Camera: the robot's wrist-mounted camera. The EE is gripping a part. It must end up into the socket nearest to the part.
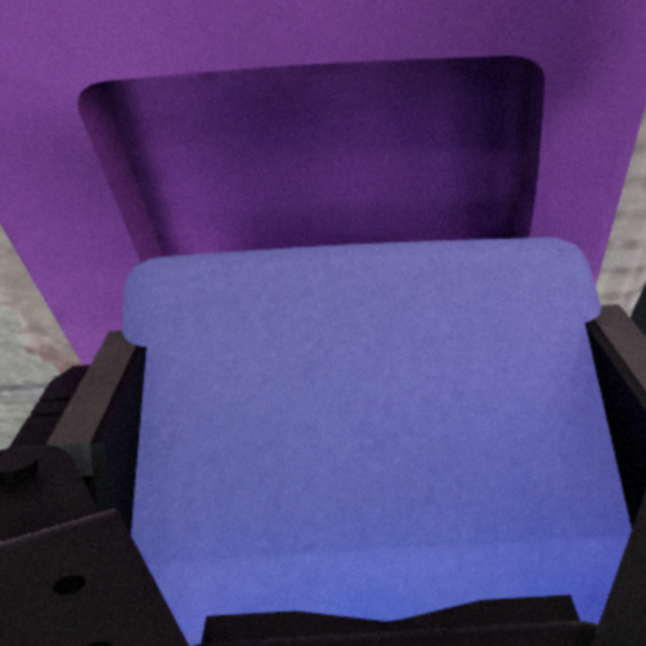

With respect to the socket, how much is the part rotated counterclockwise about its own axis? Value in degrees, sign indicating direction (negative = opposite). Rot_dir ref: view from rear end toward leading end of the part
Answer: -2.0
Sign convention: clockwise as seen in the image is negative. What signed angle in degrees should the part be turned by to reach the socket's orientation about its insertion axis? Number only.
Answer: 2.0
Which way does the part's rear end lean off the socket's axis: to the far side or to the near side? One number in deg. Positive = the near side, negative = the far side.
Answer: 0.1
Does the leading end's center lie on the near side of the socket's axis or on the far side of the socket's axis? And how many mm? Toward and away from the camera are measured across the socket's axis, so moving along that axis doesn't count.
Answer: far side, 15.3 mm
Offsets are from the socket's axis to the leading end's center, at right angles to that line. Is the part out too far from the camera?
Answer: Yes
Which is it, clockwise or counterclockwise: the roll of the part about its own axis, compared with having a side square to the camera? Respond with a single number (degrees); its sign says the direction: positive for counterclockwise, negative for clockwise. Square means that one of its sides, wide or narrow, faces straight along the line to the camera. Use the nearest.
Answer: -0.9
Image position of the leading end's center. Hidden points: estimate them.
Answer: [361, 344]
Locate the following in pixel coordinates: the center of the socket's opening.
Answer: [328, 204]
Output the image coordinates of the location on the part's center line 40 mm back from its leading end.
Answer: [374, 583]
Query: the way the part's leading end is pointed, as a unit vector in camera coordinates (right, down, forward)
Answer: [-0.05, -0.79, 0.61]
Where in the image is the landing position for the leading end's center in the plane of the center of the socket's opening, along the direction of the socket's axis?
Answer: [358, 250]
